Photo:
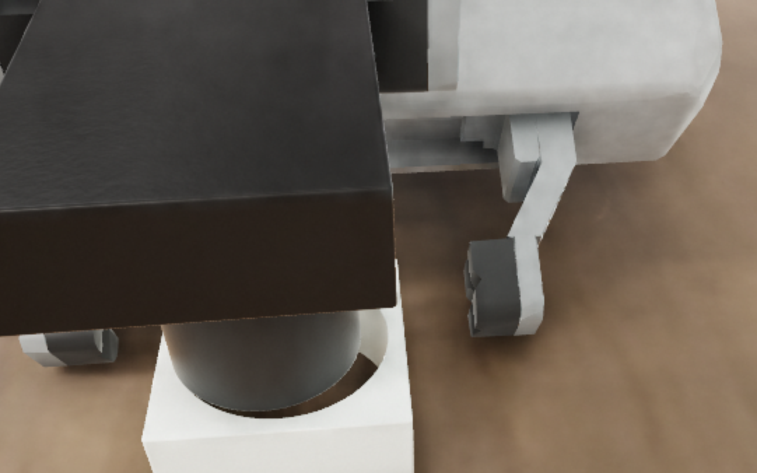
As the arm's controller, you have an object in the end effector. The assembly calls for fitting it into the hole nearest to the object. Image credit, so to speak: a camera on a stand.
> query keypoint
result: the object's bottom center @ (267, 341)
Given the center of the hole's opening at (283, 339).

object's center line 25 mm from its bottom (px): (248, 239)
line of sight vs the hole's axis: 47°
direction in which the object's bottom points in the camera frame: [-0.02, 0.71, 0.70]
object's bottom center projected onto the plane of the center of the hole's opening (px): (268, 347)
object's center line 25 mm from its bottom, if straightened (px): (248, 237)
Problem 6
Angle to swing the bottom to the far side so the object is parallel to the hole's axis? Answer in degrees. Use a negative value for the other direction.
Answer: -1
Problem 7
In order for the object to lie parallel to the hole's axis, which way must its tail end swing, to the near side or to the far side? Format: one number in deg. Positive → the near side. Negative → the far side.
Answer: -1
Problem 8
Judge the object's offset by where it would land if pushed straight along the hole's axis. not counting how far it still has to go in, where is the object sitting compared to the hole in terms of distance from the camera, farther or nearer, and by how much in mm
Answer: nearer, 1.6 mm
